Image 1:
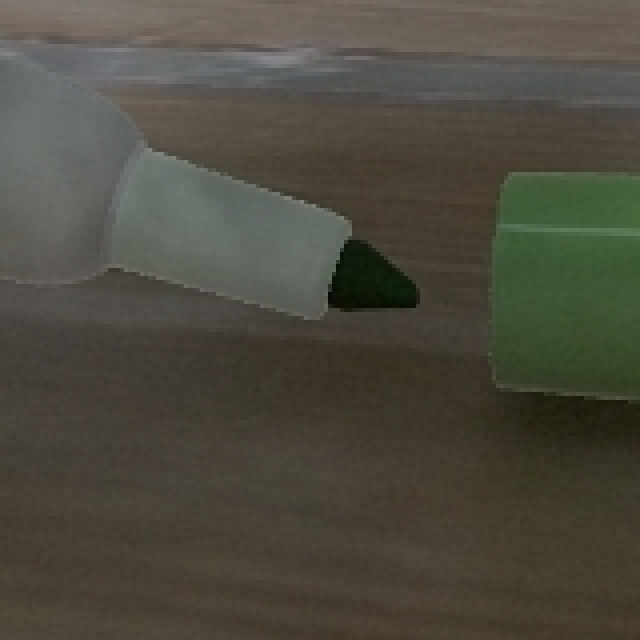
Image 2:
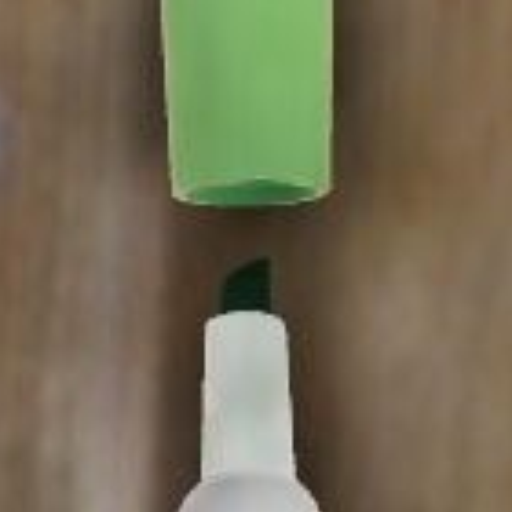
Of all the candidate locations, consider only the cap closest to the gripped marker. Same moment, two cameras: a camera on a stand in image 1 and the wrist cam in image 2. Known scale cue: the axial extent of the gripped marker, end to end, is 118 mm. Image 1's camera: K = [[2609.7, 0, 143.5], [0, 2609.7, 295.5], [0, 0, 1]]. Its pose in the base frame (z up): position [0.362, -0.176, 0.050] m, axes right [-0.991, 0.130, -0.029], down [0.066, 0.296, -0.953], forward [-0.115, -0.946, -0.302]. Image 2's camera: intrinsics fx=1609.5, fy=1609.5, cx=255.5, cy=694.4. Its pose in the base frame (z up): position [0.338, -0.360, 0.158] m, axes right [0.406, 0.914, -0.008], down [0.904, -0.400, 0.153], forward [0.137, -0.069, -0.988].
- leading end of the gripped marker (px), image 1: (421, 298)
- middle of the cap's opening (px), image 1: (504, 280)
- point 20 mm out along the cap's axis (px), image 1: (234, 265)
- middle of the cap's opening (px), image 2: (251, 194)
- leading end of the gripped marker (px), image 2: (252, 258)
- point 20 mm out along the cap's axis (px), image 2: (256, 399)
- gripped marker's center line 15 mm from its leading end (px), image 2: (255, 404)
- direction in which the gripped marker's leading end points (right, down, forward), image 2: [-0.02, -0.99, 0.10]
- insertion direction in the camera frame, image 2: [-0.02, -0.99, -0.15]
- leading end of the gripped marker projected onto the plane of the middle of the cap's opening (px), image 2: (251, 196)
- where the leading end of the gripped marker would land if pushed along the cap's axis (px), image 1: (503, 303)
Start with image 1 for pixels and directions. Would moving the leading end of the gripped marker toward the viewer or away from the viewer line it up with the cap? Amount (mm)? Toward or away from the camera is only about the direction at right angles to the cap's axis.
1 mm toward
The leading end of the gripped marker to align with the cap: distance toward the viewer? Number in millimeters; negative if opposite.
1
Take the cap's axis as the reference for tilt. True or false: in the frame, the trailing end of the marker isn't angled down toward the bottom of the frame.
True
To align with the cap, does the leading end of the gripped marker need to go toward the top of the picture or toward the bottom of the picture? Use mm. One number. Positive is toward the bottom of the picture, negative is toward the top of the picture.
-2
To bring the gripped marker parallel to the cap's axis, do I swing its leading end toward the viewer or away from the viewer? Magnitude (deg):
4° toward
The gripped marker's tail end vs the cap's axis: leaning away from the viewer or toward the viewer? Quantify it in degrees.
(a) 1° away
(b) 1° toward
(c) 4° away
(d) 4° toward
d
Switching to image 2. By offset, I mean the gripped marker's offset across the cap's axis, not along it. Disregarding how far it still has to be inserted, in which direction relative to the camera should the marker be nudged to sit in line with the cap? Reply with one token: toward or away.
toward
